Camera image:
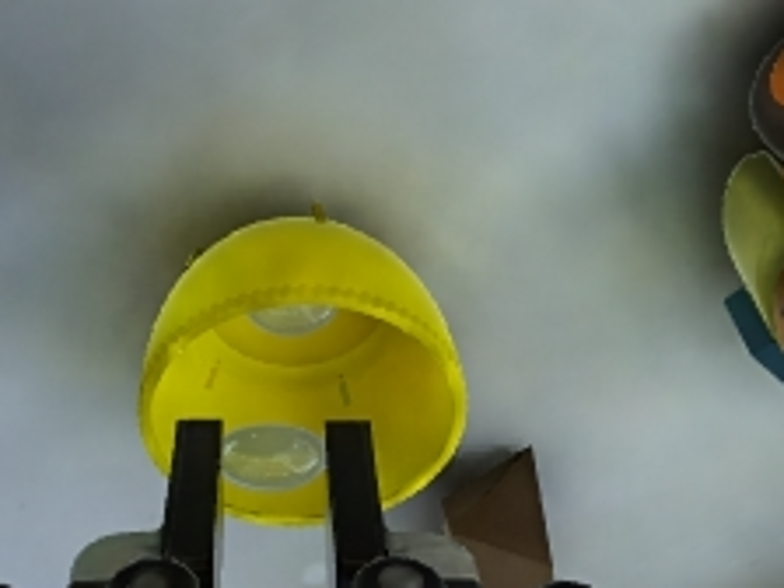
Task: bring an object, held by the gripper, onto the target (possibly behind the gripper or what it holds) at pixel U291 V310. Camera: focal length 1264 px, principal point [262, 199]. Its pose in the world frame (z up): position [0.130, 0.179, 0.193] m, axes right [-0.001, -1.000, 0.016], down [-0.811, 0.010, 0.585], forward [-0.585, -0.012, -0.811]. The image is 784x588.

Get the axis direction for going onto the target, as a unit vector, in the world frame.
[0.00, 0.00, -1.00]

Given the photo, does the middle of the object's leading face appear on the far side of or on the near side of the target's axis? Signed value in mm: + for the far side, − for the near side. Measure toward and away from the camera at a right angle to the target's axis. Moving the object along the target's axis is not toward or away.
-6.6

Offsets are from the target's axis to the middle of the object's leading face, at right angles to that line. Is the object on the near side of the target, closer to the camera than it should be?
Yes

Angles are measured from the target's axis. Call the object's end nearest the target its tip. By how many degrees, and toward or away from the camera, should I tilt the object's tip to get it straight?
25 degrees, away from the camera.

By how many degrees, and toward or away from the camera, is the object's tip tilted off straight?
25 degrees, toward the camera.

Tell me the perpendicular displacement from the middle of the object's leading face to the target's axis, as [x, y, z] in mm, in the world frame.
[-6.4, -5.0, 0.0]

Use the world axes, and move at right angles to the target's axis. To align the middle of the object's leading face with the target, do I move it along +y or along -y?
-y

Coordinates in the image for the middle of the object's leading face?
[270, 440]

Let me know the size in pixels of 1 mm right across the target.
5.3

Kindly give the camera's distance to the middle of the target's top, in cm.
24.1 cm

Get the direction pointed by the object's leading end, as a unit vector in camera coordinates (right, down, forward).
[-0.01, -0.87, 0.49]

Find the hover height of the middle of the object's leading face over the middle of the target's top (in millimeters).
39.5 mm

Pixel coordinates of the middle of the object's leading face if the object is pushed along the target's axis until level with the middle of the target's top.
[265, 284]

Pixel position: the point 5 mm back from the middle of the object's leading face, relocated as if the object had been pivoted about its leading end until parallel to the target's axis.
[270, 463]

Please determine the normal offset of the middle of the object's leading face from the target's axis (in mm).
8.2 mm
